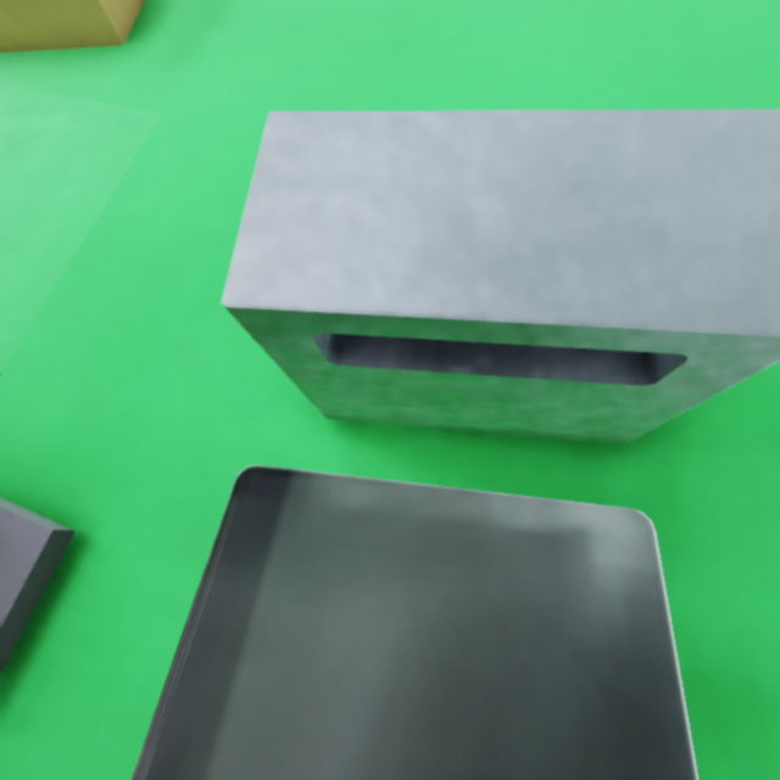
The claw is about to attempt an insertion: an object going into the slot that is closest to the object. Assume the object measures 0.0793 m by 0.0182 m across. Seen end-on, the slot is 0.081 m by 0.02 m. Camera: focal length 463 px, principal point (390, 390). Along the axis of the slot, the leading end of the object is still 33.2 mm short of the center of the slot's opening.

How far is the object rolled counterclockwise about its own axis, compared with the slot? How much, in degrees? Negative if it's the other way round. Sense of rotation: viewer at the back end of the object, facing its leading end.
-1.2
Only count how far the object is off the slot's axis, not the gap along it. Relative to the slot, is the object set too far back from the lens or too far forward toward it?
Too far forward toward the lens, 5 mm.
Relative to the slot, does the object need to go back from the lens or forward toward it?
Back from the lens, 5 mm.
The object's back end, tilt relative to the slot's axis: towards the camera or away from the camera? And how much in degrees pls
15.7° towards
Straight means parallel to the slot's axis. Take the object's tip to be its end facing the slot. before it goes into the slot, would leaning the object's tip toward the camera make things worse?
no
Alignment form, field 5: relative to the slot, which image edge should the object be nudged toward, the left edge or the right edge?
Right edge
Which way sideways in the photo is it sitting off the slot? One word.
left
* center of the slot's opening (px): (487, 360)
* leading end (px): (434, 497)
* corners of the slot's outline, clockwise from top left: (309, 332), (694, 355), (651, 386), (329, 364)
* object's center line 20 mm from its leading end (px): (425, 602)
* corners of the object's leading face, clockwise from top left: (242, 458), (650, 506), (616, 534), (266, 491)
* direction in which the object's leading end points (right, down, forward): [0.14, -0.83, 0.55]
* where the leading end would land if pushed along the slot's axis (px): (446, 349)
